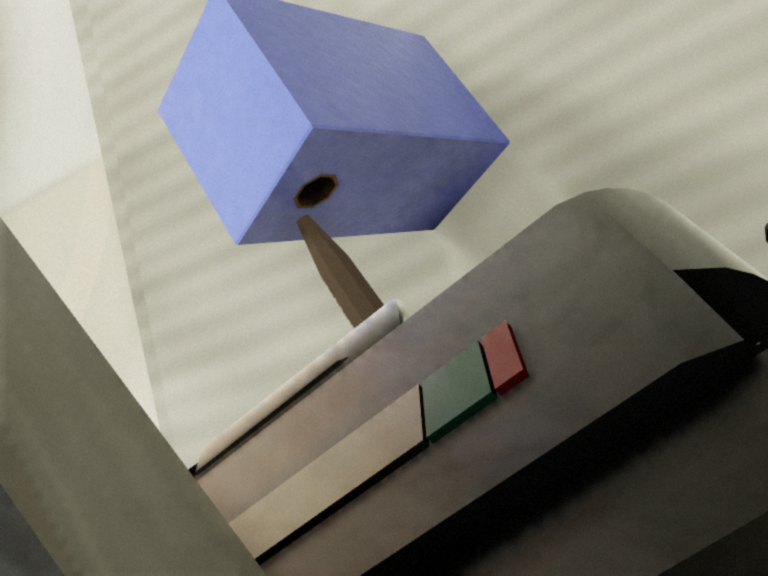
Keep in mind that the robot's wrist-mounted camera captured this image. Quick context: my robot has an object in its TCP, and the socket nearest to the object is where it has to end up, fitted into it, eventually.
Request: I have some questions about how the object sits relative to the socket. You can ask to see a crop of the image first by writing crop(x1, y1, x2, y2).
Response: crop(210, 130, 410, 330)
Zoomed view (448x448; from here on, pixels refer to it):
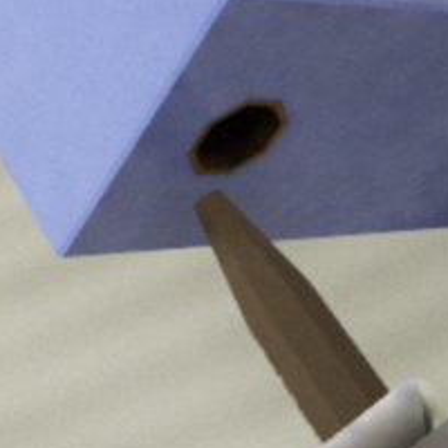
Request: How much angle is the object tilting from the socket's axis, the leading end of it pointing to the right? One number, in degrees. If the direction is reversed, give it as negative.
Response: -1
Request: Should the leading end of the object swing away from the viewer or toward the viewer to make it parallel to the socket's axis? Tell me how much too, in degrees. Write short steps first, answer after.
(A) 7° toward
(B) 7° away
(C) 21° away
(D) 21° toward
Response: If it were straight, the object would be seen about 61° from end-on
It's seen about 68° from end-on
Its rear end leans 68 - 61 = 7° away from the viewer, so its leading end points toward the viewer
Final answer: B
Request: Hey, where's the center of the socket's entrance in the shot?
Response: (238, 138)
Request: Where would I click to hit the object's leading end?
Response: (205, 197)
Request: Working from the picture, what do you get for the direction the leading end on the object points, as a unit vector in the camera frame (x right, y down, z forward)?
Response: [-0.55, -0.80, 0.24]
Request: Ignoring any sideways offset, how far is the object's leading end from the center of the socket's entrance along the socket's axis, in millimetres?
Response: 3.0 mm
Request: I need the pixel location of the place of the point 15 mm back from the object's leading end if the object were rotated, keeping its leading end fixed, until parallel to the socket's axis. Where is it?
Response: (290, 330)
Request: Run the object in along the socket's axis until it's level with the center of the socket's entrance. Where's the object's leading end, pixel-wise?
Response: (189, 172)
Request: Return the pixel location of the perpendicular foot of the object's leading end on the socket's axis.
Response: (254, 162)
